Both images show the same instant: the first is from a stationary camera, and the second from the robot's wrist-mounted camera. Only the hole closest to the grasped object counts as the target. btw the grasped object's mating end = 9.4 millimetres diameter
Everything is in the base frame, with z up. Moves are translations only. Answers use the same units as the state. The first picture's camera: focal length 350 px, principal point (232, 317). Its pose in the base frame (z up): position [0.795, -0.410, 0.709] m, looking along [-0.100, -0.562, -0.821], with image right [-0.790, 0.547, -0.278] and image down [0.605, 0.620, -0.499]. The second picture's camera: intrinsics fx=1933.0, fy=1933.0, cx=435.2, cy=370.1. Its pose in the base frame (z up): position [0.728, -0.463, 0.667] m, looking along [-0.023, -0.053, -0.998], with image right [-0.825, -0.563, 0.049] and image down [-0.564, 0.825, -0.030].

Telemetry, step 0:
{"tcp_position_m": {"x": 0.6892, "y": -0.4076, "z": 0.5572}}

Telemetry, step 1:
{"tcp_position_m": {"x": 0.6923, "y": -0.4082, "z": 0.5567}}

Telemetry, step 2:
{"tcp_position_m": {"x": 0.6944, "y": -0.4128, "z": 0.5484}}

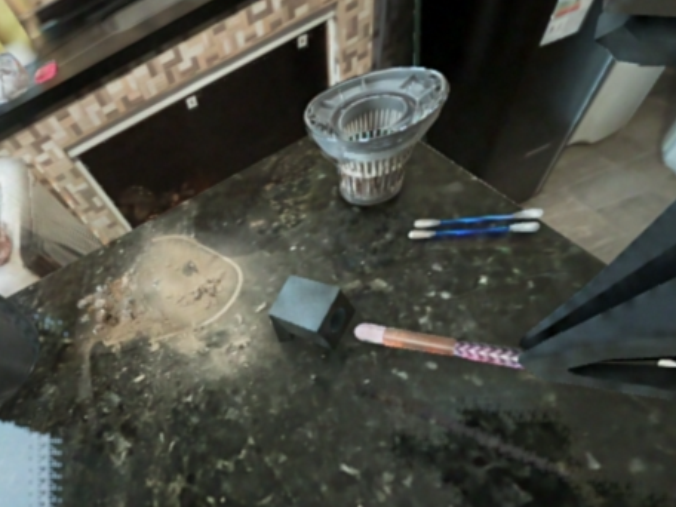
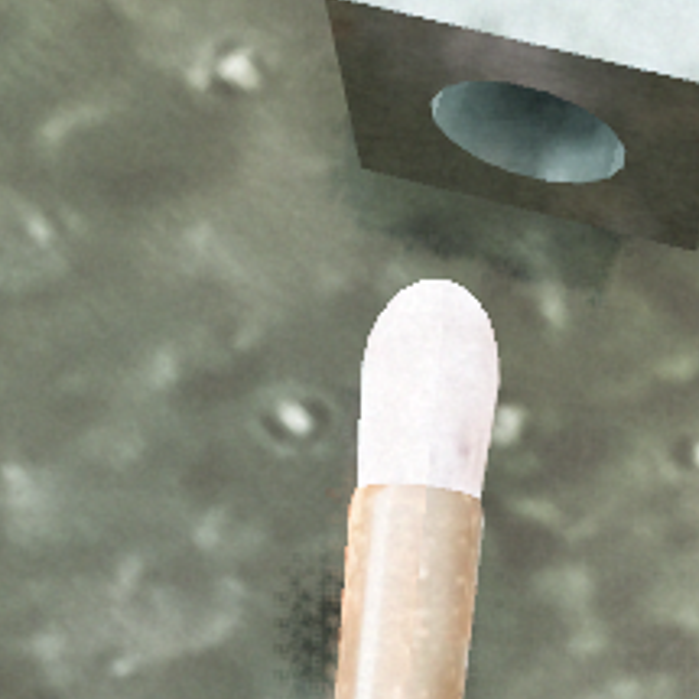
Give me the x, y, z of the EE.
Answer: {"x": 0.6944, "y": -0.4128, "z": 0.5484}
